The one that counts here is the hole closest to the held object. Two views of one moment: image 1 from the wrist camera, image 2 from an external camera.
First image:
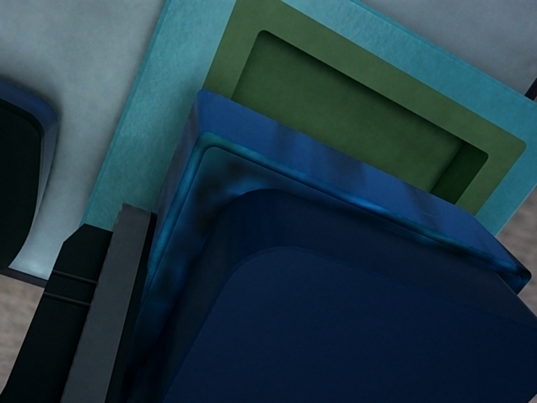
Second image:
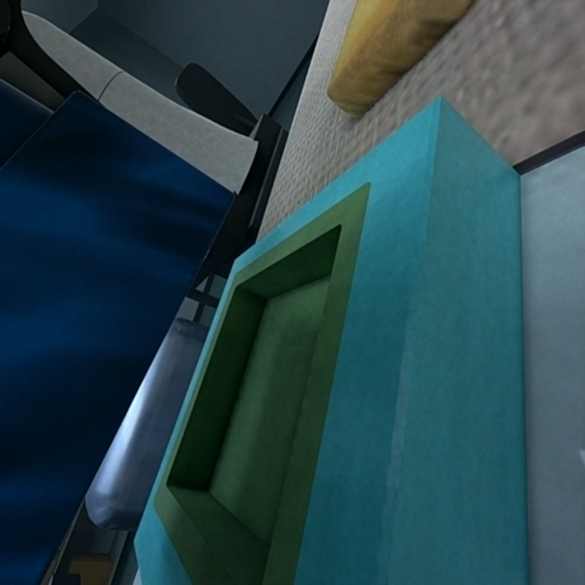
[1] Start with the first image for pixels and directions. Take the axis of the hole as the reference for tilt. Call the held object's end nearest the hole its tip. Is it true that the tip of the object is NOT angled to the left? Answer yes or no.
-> no

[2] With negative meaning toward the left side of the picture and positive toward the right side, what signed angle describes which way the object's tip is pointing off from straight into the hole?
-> -3.1°

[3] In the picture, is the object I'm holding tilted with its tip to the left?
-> Yes

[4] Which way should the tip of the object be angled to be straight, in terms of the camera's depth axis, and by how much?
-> Away from the camera, 3.2°

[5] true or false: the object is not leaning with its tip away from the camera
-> true

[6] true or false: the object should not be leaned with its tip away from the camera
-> false

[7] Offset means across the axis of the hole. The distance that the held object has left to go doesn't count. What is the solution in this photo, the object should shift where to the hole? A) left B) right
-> B

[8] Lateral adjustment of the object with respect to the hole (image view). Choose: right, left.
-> Right
